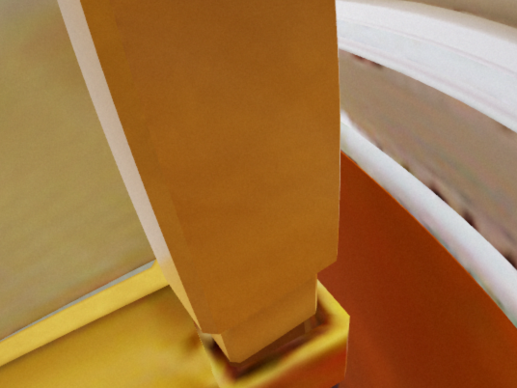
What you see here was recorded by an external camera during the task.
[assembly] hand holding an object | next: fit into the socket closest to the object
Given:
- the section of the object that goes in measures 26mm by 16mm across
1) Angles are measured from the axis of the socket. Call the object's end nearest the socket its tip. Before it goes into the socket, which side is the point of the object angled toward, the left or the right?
It's angled toward the left.
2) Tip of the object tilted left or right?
Left
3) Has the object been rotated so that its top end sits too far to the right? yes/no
yes
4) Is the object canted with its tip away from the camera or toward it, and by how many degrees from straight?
Tip away from the camera, 2°
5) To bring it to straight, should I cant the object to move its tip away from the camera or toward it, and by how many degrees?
Tip toward the camera, 2°
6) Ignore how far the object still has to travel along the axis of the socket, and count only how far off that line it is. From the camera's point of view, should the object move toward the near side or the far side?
Toward the near side.
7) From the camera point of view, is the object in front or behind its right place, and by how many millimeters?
Behind, 1 mm
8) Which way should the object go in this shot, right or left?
It should go right.
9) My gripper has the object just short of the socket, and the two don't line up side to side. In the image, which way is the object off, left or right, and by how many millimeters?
Left, 1 mm
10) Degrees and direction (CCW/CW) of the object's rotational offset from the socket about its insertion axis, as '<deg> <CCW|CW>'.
7 CCW
